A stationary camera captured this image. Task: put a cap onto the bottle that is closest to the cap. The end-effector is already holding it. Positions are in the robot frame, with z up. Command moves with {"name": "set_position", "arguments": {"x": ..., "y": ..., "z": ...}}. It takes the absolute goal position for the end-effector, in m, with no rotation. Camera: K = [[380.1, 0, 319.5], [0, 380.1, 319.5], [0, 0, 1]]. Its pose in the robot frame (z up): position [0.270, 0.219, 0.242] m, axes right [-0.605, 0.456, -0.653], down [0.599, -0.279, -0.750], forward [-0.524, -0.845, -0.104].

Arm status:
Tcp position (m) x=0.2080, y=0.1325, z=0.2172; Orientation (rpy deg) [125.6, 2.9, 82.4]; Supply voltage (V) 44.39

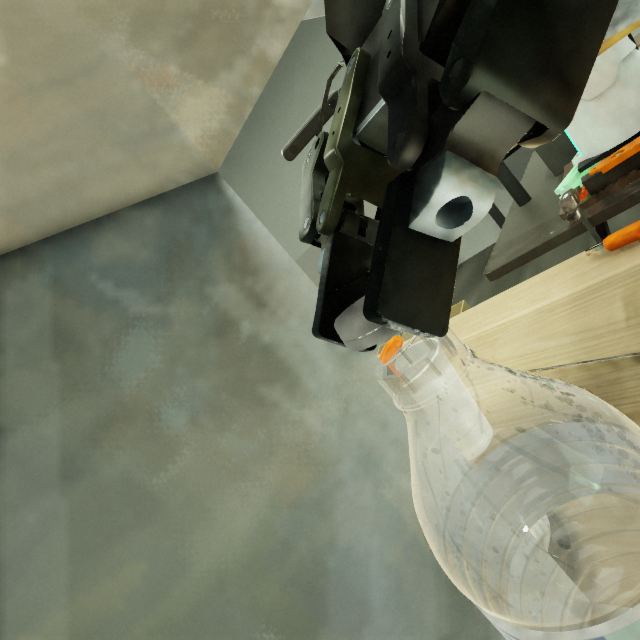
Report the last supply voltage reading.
44.39 V
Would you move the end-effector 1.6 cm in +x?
{"name": "set_position", "arguments": {"x": 0.2240, "y": 0.1325, "z": 0.2172}}
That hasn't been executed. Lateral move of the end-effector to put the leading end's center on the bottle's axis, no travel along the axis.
{"name": "set_position", "arguments": {"x": 0.2131, "y": 0.1394, "z": 0.2172}}
